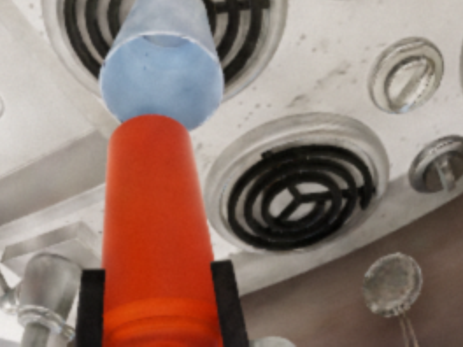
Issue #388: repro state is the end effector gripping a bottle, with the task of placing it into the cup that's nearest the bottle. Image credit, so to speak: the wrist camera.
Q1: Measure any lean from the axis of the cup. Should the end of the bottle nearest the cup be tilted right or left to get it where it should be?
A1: right
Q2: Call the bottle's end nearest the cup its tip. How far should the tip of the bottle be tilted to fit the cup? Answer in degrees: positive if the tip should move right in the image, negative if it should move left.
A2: +6.9°
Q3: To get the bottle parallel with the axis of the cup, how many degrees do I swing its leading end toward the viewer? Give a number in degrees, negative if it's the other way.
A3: +1.4
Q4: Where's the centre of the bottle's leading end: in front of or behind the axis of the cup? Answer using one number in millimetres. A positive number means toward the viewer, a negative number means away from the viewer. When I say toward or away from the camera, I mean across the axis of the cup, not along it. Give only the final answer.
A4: -23.2
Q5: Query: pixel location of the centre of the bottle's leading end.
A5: (150, 146)
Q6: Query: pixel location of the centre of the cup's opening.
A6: (161, 87)
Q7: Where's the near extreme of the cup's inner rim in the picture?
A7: (167, 33)
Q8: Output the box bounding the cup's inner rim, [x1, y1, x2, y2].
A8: [102, 33, 221, 134]
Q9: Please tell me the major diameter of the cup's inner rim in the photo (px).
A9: 119 px
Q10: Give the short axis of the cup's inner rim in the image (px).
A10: 100 px
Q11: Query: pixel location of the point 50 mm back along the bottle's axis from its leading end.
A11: (156, 244)
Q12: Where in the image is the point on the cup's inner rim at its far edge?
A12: (155, 134)
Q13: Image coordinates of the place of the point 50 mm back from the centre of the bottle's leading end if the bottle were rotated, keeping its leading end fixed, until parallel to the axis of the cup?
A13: (136, 245)
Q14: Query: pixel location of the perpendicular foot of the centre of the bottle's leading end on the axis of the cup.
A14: (160, 99)
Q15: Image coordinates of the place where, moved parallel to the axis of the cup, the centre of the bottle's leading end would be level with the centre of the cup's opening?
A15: (151, 134)
